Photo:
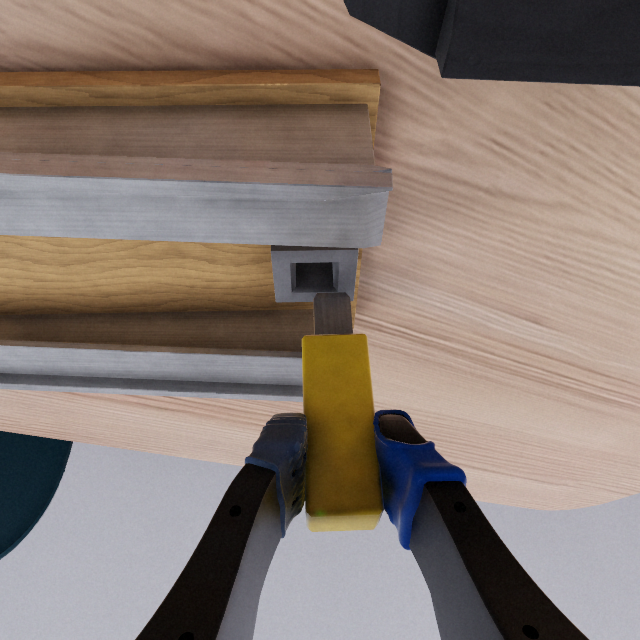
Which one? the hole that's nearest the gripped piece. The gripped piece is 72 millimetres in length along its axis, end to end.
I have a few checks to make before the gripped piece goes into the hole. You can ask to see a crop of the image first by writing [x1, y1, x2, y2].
[240, 230, 440, 430]
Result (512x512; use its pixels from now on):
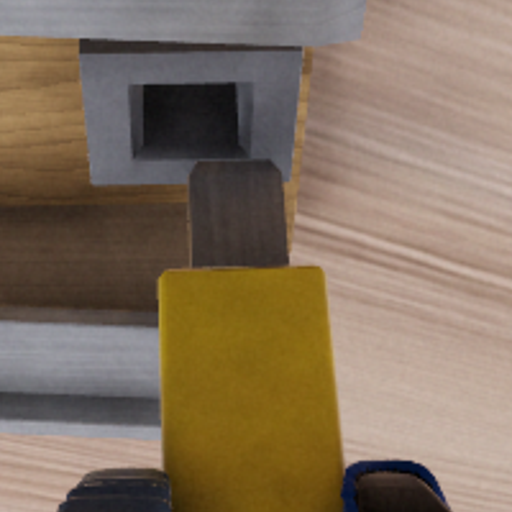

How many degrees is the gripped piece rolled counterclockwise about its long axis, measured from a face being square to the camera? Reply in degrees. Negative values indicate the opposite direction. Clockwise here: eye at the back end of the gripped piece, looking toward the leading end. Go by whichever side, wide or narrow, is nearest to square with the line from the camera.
-3

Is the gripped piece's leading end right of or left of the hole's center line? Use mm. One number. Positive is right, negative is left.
5.2

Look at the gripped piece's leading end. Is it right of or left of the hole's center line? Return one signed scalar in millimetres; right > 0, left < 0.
5.2

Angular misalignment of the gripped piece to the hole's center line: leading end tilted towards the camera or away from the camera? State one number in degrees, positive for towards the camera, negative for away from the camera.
1

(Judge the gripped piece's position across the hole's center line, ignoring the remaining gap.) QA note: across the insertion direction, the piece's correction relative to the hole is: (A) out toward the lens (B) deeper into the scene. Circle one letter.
A

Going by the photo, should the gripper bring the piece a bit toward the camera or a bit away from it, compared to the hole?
A bit toward the camera, 3.4 mm.

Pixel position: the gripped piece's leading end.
[232, 180]

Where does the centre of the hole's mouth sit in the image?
[191, 122]

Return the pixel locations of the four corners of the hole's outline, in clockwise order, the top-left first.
[132, 87], [250, 85], [246, 156], [136, 158]

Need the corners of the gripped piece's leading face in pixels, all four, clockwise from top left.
[191, 157], [275, 155], [272, 202], [192, 204]

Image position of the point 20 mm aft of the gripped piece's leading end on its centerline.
[240, 313]

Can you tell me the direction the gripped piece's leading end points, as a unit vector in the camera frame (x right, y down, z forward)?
[-0.04, -0.84, 0.54]

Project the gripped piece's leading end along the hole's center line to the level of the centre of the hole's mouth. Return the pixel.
[230, 137]

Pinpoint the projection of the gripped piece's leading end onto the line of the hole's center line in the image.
[192, 166]

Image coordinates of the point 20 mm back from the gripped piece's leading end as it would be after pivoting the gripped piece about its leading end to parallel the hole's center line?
[239, 311]
